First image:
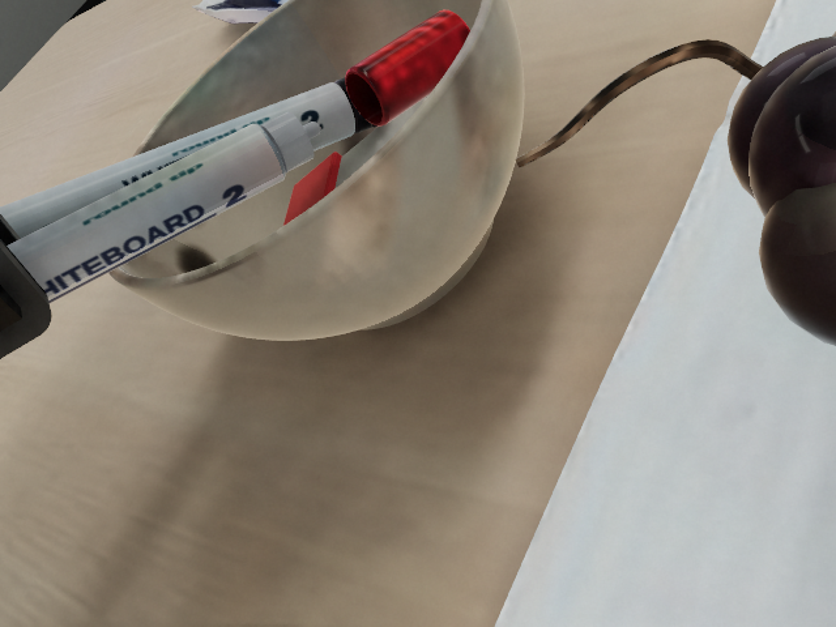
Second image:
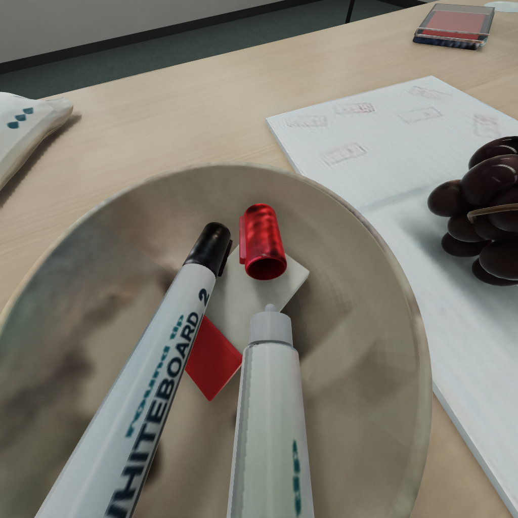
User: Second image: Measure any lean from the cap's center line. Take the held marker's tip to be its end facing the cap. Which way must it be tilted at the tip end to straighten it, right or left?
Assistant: left
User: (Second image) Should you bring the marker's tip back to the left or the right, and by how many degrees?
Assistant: The left, 7°
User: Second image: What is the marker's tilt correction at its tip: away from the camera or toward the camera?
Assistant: The tip needs 4° toward the camera.
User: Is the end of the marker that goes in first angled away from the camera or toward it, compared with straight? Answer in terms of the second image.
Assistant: away
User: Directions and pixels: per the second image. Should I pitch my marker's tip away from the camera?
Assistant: No.
